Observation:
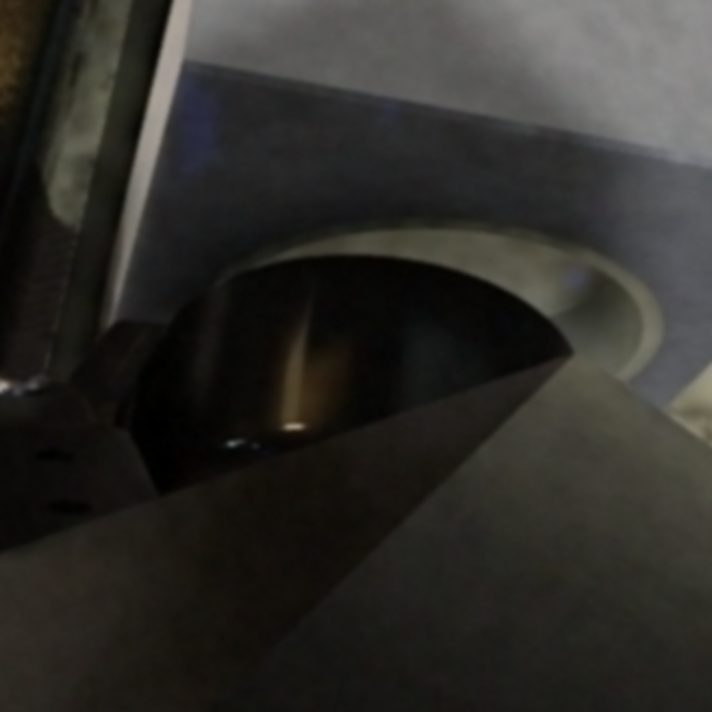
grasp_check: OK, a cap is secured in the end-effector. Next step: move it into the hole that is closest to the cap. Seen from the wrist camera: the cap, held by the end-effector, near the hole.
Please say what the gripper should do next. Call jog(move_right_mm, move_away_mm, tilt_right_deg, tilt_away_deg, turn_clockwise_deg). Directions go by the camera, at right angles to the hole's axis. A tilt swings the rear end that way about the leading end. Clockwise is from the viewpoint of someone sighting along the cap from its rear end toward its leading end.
jog(6.4, 7.3, 2, 9, 0)
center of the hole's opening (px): (430, 336)
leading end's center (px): (372, 381)
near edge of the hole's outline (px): (438, 227)
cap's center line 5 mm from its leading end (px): (368, 421)
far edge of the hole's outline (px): (424, 422)
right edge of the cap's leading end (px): (581, 393)
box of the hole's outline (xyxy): [214, 229, 643, 420]
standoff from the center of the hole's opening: 9.2 mm
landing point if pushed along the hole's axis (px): (376, 305)
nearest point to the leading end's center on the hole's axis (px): (428, 409)
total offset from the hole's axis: 9.7 mm
